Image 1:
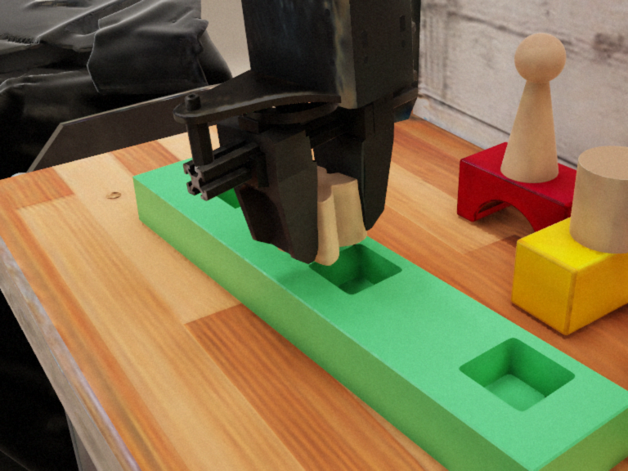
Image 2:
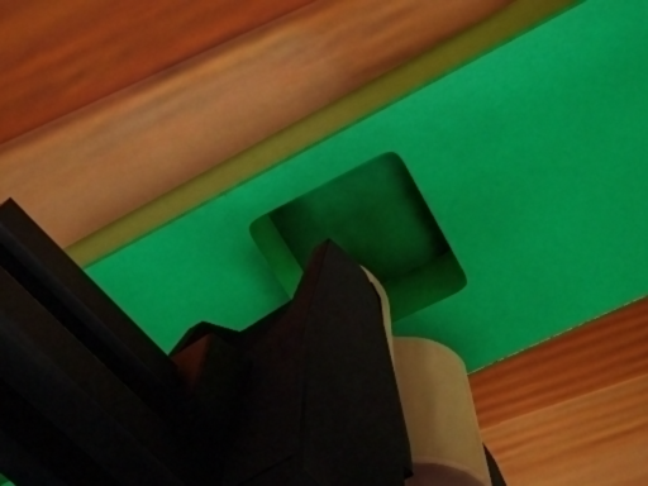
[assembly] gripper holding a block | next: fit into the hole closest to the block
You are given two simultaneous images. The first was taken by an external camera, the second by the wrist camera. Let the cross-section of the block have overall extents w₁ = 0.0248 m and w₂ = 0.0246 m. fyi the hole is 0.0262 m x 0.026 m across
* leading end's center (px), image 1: (323, 243)
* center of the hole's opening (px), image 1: (355, 268)
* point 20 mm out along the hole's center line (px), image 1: (354, 221)
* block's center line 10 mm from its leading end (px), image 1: (320, 219)
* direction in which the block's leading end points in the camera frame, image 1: [0.11, 0.87, 0.49]
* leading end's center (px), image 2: (350, 359)
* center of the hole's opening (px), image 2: (359, 256)
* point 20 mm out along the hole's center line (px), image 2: (363, 318)
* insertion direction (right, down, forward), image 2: [0.02, -0.39, 0.92]
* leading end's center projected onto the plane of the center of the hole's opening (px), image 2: (349, 321)
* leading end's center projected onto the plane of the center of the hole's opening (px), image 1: (323, 269)
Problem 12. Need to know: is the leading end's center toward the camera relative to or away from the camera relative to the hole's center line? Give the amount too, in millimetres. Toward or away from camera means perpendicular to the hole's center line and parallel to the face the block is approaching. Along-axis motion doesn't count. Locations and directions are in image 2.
away, 12 mm
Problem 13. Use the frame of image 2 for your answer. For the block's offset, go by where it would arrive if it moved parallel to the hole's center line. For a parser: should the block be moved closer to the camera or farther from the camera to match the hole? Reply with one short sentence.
It should be moved closer to the camera.
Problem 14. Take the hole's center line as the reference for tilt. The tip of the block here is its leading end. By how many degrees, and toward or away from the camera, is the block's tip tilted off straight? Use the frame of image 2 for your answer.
4 degrees, toward the camera.
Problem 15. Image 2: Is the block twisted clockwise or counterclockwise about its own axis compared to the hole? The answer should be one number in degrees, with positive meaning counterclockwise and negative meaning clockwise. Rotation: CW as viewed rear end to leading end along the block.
+14
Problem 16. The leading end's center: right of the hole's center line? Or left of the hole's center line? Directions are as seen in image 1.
left
